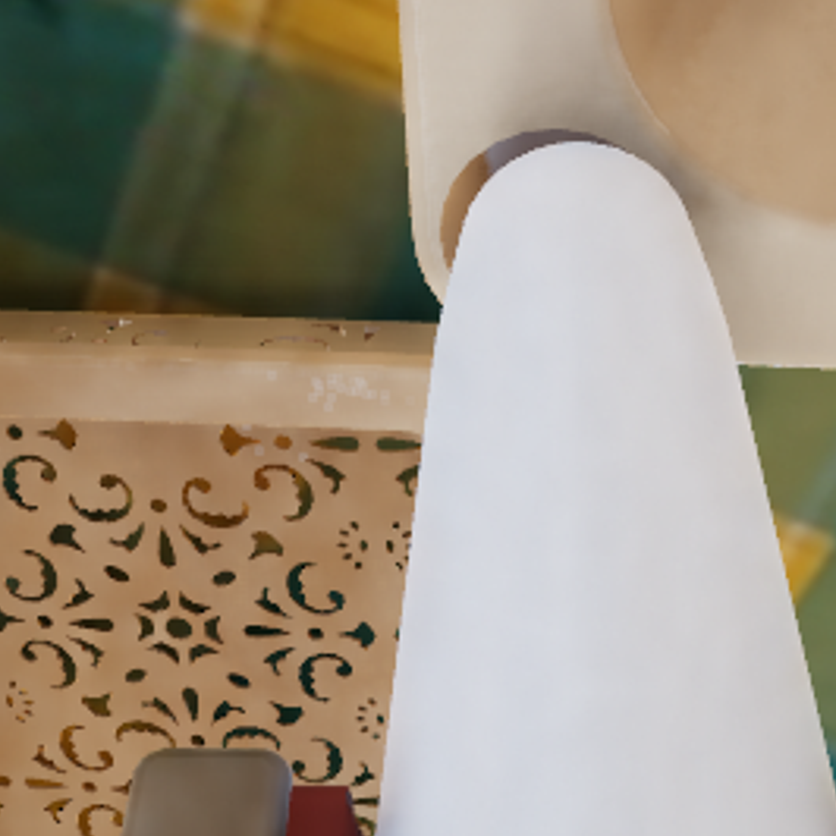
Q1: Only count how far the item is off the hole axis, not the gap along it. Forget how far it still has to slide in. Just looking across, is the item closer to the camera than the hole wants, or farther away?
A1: closer
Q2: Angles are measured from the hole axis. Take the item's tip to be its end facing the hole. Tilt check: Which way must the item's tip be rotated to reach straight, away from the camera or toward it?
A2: The tip must be rotated 8.9° toward the camera.
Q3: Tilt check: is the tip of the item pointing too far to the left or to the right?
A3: left
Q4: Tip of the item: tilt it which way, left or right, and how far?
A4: 4.7° to the right
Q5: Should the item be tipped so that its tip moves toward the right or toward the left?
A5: Its tip should move toward the right.
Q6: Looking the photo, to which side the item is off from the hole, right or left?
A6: Right
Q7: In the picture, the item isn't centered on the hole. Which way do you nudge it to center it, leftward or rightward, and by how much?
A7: Leftward, 1 mm
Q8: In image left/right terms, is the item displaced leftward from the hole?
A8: No
